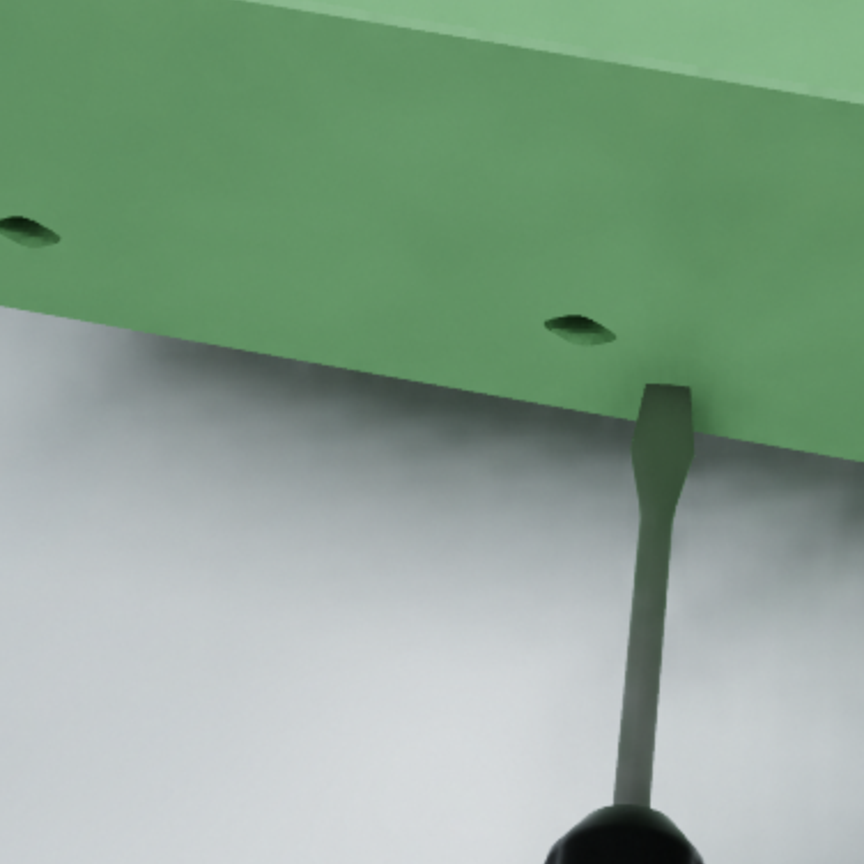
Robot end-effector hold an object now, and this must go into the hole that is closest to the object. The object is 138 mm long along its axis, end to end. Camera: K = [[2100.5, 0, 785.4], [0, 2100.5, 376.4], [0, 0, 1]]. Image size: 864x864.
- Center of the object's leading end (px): (668, 386)
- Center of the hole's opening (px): (580, 330)
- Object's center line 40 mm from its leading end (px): (635, 763)
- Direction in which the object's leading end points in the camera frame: [0.02, -0.71, 0.71]
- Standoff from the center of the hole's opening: 1.9 mm
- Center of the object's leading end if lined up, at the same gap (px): (574, 344)
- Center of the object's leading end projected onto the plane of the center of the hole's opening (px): (672, 371)

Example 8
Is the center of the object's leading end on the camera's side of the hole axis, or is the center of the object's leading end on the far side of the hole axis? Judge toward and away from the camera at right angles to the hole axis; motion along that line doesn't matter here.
Far side

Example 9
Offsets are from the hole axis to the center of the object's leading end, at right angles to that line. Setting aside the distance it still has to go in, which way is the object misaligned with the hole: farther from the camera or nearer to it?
Farther

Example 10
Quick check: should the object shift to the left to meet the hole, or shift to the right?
It should shift to the left.

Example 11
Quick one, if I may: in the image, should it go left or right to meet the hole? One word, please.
left
